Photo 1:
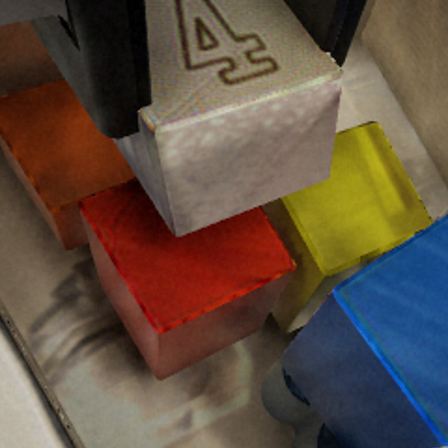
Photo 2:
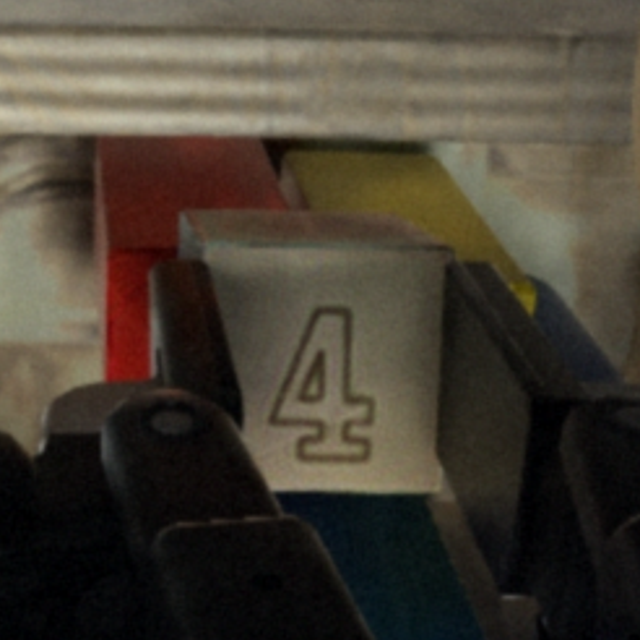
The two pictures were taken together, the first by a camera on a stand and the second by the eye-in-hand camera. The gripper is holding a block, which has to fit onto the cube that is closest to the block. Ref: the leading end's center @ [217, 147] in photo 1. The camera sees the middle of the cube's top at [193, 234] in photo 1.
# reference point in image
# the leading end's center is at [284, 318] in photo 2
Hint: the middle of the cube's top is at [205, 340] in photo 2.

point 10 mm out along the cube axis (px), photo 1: [195, 215]
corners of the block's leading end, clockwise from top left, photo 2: [179, 207], [399, 211], [388, 426], [172, 422]
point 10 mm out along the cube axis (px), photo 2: [213, 373]
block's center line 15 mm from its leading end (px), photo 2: [304, 343]
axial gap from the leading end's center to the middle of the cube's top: 12.2 mm
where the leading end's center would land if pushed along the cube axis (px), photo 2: [271, 280]
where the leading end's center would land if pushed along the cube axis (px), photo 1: [212, 175]

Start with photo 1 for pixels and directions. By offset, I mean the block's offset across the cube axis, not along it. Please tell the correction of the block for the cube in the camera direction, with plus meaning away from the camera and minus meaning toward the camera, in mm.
-12.8 mm

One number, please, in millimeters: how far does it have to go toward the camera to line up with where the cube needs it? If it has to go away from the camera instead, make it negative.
+12.8 mm

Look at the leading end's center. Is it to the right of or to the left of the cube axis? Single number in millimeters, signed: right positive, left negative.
2.1

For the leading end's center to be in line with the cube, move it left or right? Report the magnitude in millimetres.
2.1 mm left

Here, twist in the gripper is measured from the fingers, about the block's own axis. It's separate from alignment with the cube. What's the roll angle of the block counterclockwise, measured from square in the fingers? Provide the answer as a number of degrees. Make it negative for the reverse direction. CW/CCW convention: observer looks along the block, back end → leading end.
-1

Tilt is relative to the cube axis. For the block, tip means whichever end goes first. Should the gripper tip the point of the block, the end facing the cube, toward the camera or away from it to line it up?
Away from it

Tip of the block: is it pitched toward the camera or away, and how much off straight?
Toward, 11°

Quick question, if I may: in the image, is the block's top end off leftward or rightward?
It is off 8° leftward.
